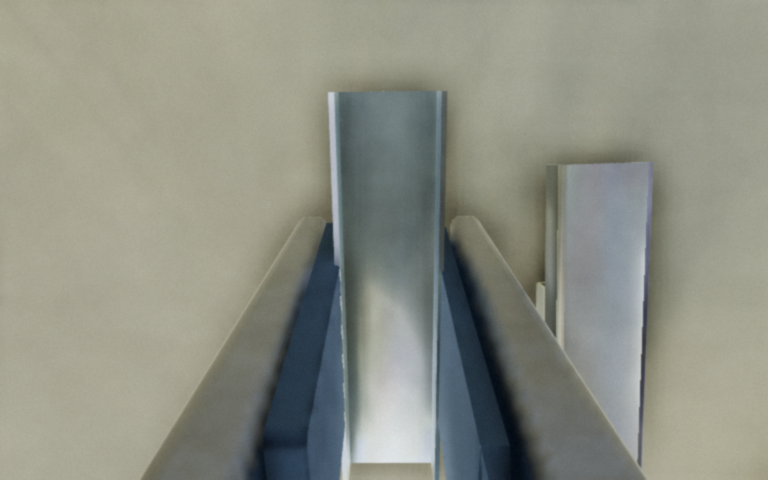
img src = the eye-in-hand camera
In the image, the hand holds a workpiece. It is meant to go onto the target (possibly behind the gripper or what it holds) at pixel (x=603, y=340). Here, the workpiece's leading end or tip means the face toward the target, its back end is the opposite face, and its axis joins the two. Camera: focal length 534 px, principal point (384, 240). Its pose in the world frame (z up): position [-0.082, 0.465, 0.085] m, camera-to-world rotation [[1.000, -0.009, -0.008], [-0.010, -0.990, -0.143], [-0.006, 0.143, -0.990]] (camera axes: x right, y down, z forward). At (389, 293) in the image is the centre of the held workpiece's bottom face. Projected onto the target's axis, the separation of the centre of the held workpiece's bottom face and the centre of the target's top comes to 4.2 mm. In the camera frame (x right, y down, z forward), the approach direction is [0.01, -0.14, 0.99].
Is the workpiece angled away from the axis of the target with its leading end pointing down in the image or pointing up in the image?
Up
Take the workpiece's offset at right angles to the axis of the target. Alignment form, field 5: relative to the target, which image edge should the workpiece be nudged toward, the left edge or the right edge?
Right edge
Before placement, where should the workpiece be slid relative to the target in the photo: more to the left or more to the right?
It should be slid more to the right.
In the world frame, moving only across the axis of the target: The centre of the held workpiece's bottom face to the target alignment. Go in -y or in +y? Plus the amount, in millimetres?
-y, 7.9 mm
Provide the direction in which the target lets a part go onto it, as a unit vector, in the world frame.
[0.00, 0.00, -1.00]
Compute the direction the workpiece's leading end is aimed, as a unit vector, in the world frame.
[0.00, 0.13, -0.99]
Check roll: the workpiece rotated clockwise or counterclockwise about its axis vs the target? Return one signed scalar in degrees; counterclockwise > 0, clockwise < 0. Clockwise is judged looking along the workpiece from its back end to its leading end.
-1
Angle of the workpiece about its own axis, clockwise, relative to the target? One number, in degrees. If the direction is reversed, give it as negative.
1
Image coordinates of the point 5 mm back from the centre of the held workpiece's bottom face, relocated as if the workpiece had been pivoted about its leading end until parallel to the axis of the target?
(389, 304)
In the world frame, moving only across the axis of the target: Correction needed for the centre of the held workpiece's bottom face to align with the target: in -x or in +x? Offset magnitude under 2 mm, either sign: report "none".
+x
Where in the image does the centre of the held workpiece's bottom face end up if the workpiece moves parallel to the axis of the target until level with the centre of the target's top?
(389, 286)
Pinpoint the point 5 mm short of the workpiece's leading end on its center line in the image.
(389, 309)
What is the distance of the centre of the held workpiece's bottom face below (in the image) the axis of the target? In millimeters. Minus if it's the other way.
-7.6
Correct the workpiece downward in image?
Yes
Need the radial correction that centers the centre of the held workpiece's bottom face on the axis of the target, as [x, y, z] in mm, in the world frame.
[29.7, -7.9, 0.0]
